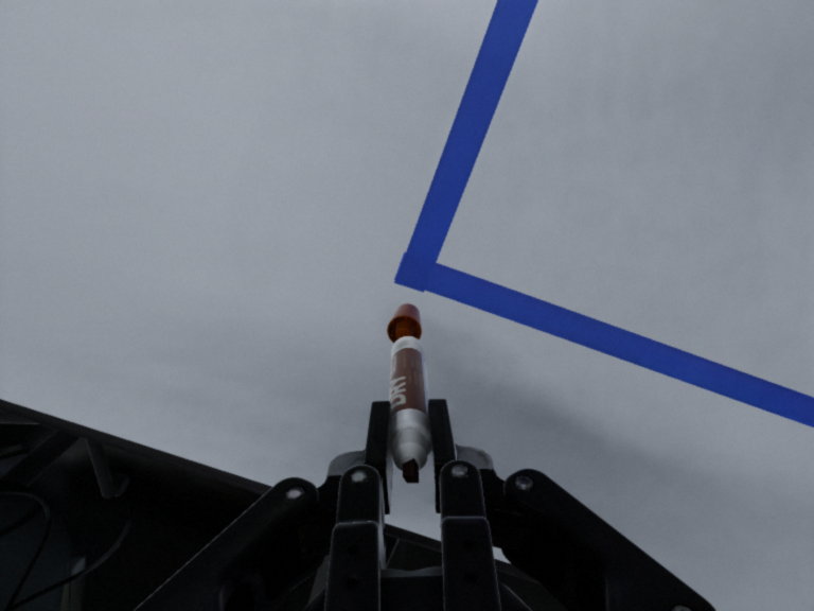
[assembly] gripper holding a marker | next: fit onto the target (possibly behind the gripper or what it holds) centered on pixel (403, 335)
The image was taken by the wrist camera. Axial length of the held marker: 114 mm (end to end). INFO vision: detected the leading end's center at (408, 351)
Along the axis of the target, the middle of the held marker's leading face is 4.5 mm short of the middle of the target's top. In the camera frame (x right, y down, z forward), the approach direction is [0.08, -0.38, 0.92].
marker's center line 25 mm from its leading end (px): (408, 370)
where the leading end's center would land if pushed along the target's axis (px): (408, 347)
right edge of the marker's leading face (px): (424, 354)
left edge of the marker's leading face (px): (391, 348)
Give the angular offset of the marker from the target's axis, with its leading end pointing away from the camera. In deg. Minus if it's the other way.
7
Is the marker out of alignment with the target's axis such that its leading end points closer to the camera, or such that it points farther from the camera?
farther
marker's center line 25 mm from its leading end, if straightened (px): (404, 374)
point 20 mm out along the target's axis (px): (399, 352)
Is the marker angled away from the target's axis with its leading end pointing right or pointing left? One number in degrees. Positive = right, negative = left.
-4
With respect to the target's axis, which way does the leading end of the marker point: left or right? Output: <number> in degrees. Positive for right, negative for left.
-4
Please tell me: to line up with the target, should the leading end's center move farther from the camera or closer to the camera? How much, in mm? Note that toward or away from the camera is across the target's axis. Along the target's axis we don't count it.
6.5 mm closer
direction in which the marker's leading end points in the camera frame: [0.00, -0.28, 0.96]
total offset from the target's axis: 7.7 mm
